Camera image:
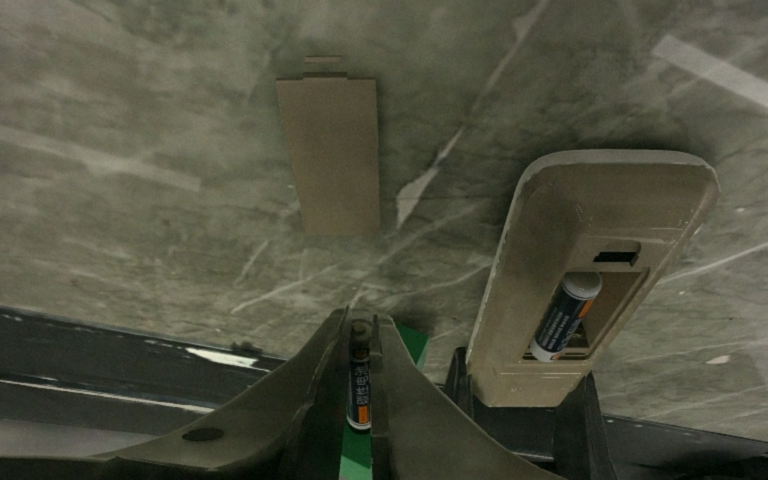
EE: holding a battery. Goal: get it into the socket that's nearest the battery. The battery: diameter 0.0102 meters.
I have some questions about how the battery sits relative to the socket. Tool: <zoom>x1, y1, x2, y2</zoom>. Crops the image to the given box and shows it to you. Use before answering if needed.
<zoom>310, 330, 430, 450</zoom>
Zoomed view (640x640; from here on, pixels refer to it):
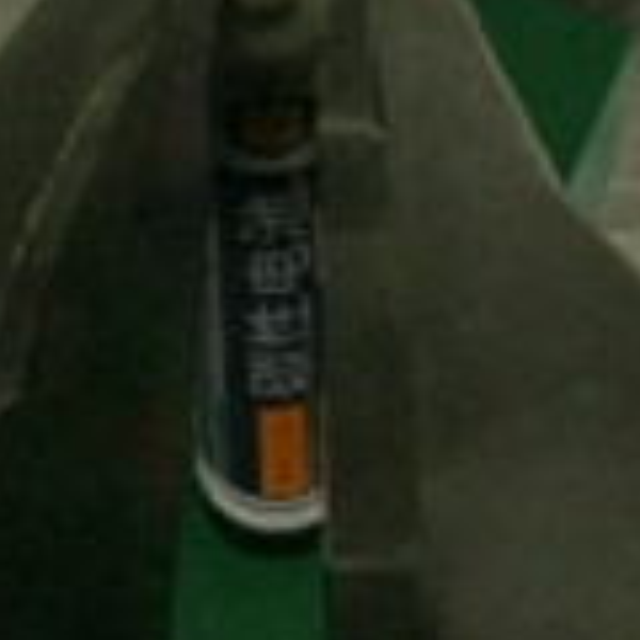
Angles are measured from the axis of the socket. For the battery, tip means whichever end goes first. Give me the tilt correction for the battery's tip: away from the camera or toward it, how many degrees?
Away from the camera, 12°
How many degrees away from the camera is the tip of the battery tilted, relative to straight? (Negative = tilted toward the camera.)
-12°
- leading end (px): (280, 460)
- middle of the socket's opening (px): (280, 472)
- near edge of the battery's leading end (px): (283, 535)
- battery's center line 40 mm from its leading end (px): (263, 34)
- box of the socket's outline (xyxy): [194, 388, 365, 559]
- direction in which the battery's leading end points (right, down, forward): [-0.01, 0.79, 0.62]
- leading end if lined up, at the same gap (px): (279, 453)
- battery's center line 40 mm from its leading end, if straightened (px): (269, 174)
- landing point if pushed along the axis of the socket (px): (280, 478)
